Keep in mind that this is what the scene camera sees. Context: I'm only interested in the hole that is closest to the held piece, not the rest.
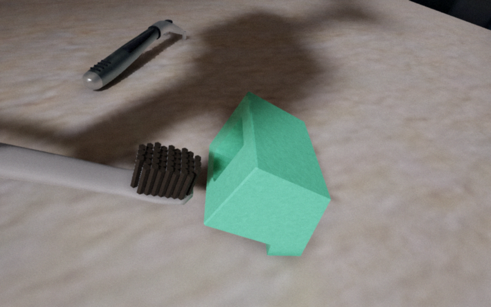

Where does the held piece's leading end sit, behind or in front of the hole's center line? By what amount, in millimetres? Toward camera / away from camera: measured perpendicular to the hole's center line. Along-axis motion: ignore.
in front, 3 mm
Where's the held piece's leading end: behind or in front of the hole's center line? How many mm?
in front, 3 mm
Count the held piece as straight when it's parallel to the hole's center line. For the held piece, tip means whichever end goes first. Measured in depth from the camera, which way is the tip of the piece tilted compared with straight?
Toward the camera
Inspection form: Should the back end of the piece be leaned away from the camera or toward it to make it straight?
The back end should be leaned 2.5° toward the camera.
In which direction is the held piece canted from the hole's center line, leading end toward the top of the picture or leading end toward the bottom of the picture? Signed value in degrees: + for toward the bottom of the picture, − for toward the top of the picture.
-10.5
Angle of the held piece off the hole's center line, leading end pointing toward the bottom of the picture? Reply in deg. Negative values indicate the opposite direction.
-10.5
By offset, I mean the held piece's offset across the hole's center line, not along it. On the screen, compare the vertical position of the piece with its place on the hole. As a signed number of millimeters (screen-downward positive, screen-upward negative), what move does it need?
-14 mm
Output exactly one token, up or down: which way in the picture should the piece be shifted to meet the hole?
up
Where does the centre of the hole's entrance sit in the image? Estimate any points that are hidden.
x=227, y=149
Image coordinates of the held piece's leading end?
x=197, y=180
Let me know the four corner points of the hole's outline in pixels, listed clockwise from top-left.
x=241, y=115, x=243, y=146, x=212, y=184, x=214, y=152
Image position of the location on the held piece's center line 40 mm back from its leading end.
x=63, y=157
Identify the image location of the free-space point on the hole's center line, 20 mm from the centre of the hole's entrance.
x=175, y=127
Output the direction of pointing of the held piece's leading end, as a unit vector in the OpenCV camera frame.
[0.91, 0.20, 0.37]
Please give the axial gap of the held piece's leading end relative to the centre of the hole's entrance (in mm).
7 mm
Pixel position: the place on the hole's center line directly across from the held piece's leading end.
x=211, y=142
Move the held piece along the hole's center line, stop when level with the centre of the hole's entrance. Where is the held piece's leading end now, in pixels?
x=214, y=186
